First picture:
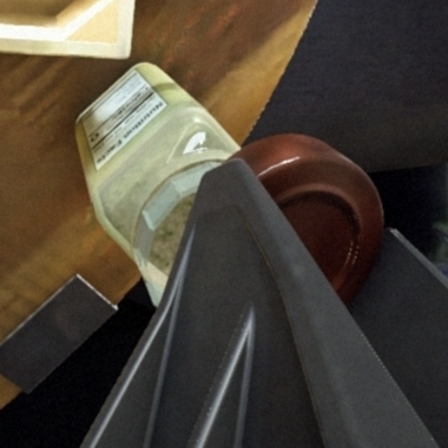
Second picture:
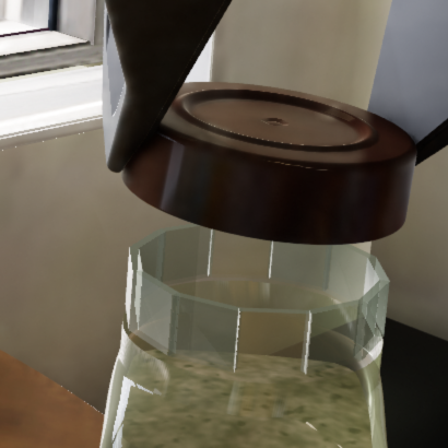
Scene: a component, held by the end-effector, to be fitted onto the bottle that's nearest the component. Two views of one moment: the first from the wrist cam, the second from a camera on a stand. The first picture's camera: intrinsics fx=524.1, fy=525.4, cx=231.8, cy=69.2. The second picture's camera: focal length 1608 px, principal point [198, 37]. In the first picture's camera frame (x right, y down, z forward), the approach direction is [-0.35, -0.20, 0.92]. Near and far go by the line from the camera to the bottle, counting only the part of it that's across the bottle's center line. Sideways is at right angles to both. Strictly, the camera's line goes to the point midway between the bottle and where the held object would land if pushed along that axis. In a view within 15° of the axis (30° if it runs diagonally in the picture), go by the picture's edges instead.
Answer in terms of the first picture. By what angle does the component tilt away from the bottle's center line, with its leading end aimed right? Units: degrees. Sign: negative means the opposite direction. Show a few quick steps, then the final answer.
Leading end at [274, 225]
10 mm back along its center line: [295, 248]
If it were straight, that would be at [293, 247]
The difference has a component of 0.4 px right
At about 4.69 px/mm, that's 0.4 / 4.69 = 0.1 mm
Its back end leans asin(0.1 / 10) = 1° that way, so its leading end points left
So: -1
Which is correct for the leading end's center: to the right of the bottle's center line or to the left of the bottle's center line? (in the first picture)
Right
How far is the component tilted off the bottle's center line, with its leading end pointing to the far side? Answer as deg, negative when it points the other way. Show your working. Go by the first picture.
If it were straight, the component would be seen about 37° from end-on
It's seen about 41° from end-on
Its back end leans 41 - 37 = 4° to the far side, so its leading end points to the near side
So: -4
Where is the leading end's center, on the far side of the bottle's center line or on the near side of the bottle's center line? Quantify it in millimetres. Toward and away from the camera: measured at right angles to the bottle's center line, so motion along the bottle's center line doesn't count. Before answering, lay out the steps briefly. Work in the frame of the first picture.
The first picture: leading end at [274, 225], bottle at [221, 251]
The second picture: leading end at [262, 193], bottle at [258, 263]
Let g be the gap along the axis, d the offset away from the first picture's camera, and s the offset to the right in the first picture
s ≈ 13.6 mm
In the first picture it looks 2.0 mm out along the axis: 0.59 g + 0.81 d - 0.07 s = 2.0
In the second picture it looks 10.9 mm out along the axis: 0.94 g - 0.02 d + 0.34 s = 10.9
Solving: g = 6.7 mm, d = -1.2 mm
So: Near side, 1.2 mm
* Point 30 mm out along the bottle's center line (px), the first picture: [273, 334]
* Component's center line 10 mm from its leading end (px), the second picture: [272, 132]
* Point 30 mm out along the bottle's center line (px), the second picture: [275, 67]
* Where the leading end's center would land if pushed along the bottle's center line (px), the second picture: [259, 233]
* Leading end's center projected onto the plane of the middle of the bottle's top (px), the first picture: [262, 212]
